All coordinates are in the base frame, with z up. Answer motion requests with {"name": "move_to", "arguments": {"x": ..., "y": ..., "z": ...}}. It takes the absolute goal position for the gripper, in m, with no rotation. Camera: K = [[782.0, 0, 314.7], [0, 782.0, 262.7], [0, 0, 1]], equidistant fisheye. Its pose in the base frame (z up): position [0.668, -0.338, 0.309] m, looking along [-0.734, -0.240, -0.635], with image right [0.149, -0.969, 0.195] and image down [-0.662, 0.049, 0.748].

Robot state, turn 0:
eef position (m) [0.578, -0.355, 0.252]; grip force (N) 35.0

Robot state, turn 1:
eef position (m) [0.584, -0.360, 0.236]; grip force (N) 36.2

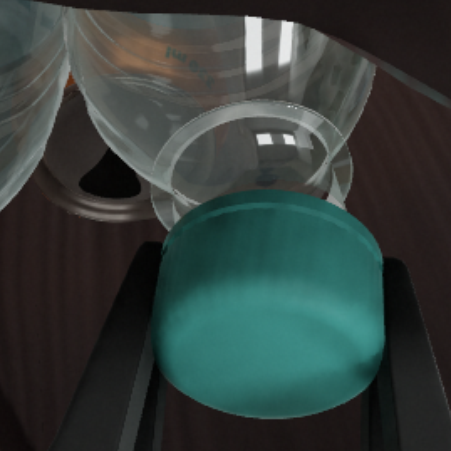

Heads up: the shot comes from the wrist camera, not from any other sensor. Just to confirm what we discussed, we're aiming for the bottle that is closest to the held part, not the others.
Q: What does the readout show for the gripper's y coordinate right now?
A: -0.360
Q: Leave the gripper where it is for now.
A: {"name": "move_to", "arguments": {"x": 0.584, "y": -0.360, "z": 0.236}}
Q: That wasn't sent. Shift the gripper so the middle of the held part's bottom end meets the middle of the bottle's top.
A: {"name": "move_to", "arguments": {"x": 0.584, "y": -0.360, "z": 0.219}}
